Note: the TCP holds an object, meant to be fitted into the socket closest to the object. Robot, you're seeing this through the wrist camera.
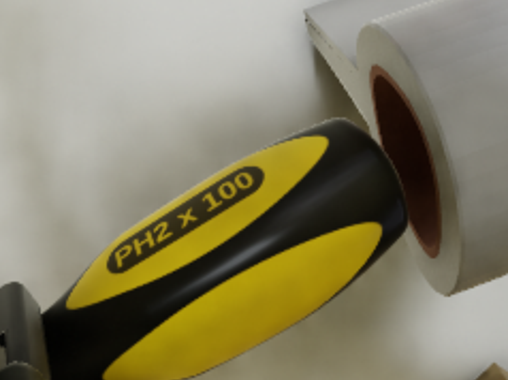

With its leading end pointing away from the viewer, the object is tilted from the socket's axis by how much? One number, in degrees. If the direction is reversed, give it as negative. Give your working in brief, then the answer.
If it were straight, the object would be seen about 78° from end-on
It's seen about 74° from end-on
Its tail end leans 78 - 74 = 4° toward the viewer, so its leading end points away from the viewer
=> 4

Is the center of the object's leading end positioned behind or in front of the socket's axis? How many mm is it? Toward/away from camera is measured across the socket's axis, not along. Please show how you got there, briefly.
Leading end at [382, 166], socket at [405, 160]
Gap along the axis ≈ 6.4 mm
Pushed straight in, it lands at [414, 155]
Its miss has a component of 10.7 px toward the viewer
Scale that way ≈ 1.32 px/mm
Offset = 10.7 / 1.32 = 8.1 mm
=> In front, 8.1 mm

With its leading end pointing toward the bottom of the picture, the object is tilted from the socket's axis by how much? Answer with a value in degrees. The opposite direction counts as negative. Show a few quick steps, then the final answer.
Leading end at [382, 166]
50 mm back along its center line: [140, 315]
If it were straight, that would be at [118, 247]
The difference has a component of 69.5 px toward the bottom of the picture
At about 5.51 px/mm, that's 69.5 / 5.51 = 12.6 mm
Its tail end leans asin(12.6 / 50) = 15° that way, so its leading end points toward the top of the picture
=> -15

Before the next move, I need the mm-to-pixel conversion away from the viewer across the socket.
1.2

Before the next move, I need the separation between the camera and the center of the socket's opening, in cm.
11.2 cm
